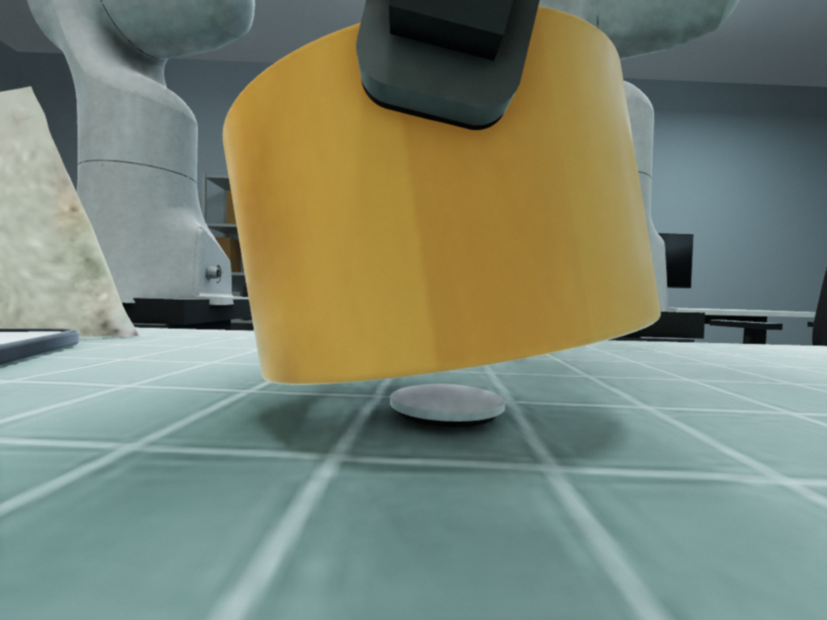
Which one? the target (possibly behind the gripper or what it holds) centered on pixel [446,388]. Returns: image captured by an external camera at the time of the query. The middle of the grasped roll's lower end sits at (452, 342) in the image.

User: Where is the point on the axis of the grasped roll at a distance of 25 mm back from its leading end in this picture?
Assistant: (437, 247)

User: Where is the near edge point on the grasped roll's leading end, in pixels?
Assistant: (453, 373)

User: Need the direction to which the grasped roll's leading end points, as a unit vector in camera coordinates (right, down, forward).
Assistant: [0.16, 0.99, 0.00]

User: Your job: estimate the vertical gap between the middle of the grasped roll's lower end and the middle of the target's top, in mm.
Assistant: 11.5

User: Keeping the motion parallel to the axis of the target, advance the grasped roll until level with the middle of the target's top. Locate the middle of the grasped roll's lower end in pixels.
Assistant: (451, 386)

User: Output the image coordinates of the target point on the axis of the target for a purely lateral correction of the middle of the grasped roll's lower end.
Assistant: (448, 343)

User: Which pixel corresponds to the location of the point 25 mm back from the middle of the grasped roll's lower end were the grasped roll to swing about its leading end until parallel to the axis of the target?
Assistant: (455, 246)

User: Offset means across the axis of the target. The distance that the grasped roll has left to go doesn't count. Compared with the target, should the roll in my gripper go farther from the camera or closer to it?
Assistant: It should go closer to the camera.

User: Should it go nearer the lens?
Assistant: Yes

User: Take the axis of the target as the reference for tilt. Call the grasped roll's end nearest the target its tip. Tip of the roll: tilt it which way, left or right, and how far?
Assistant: 11° to the left

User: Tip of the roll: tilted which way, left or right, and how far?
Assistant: 11° to the right

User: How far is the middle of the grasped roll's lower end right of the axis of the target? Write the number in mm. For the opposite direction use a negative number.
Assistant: 1.2
